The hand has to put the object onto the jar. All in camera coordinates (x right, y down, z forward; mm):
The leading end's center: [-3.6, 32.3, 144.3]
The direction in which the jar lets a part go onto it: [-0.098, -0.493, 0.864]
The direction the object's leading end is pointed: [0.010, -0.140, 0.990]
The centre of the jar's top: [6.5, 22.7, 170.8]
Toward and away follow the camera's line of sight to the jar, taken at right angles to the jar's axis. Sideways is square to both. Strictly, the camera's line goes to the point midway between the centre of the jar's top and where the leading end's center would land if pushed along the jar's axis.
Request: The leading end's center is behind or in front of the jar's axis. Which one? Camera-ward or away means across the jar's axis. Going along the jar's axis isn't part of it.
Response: In front

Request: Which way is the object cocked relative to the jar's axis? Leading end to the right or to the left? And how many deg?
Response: 3° right

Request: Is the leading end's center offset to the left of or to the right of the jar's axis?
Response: Left

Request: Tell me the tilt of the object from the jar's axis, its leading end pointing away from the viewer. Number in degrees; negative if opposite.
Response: 22
